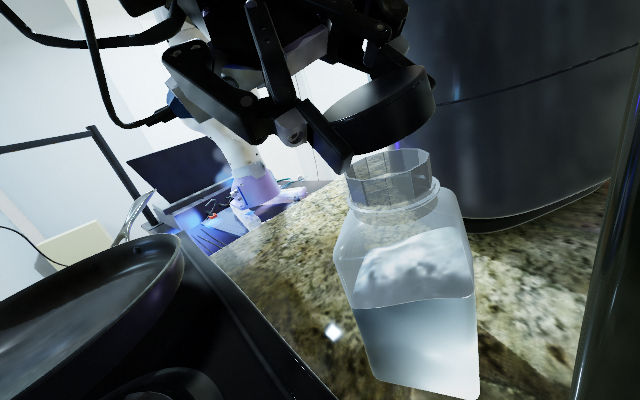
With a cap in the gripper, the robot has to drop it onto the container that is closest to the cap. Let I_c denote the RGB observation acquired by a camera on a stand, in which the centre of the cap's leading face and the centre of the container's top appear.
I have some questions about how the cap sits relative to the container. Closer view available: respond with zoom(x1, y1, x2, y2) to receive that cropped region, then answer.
zoom(320, 50, 490, 220)
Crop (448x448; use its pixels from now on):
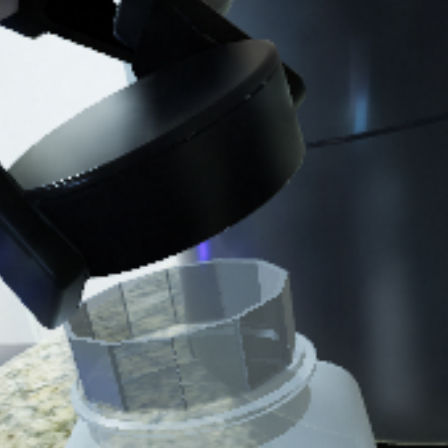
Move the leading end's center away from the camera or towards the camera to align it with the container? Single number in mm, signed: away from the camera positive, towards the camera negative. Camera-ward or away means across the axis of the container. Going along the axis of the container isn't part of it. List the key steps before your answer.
Leading end at [159, 203], container at [168, 297]
Gap along the axis ≈ 21.1 mm
Pushed straight on, it lands at [177, 298]
Its miss has a component of 3.3 px towards the camera
Scale that way ≈ 1.38 px/mm
Offset = 3.3 / 1.38 = 2.4 mm
Final answer: +2.4
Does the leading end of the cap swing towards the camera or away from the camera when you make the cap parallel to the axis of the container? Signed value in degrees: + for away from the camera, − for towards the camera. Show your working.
If it were straight, the cap would be seen about 81° from end-on
It's seen about 70° from end-on
Its top leans 81 - 70 = 11° towards the camera, so its leading end points away from the camera
Final answer: -11
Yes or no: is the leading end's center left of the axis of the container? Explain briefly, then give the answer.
Leading end at [159, 203], container at [168, 297]
Gap along the axis ≈ 21.1 mm
Pushed straight on, it lands at [177, 298]
Its miss has a component of 9.5 px right
Scale that way ≈ 4.7 px/mm
Offset = 9.5 / 4.7 = 2.0 mm
Final answer: No
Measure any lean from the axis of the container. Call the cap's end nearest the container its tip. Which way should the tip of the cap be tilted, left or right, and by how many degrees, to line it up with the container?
Left, 9 degrees
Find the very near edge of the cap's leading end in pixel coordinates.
[176, 256]
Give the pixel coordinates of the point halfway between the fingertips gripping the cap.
[191, 225]
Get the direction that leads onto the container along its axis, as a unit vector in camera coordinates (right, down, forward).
[0.29, 0.88, 0.38]
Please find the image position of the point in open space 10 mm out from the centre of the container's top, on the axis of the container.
[159, 254]
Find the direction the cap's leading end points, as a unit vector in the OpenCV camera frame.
[0.47, 0.74, 0.47]
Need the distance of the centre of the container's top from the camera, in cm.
14.3 cm
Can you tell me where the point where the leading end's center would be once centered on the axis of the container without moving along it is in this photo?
[149, 204]
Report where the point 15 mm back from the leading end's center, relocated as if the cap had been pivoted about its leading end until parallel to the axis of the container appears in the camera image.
[144, 127]
